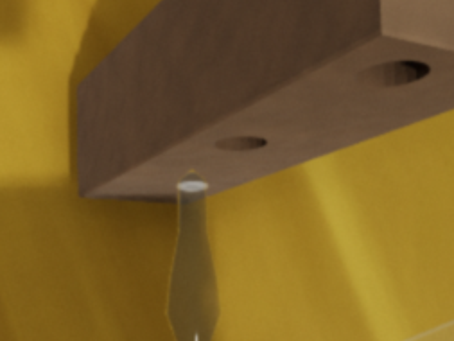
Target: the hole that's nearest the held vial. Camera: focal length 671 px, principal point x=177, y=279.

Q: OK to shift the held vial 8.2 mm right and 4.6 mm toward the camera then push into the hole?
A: Yes. It's already straight, so go ahead.
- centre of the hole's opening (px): x=240, y=143
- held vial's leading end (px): x=192, y=169
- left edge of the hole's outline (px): x=213, y=145
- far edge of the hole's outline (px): x=239, y=150
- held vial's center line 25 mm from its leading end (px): x=193, y=313
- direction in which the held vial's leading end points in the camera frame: [-0.01, -1.00, 0.07]
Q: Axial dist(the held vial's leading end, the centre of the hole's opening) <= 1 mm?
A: no
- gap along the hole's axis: 2.9 mm
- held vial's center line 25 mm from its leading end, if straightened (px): x=195, y=313
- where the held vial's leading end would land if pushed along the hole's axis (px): x=191, y=152
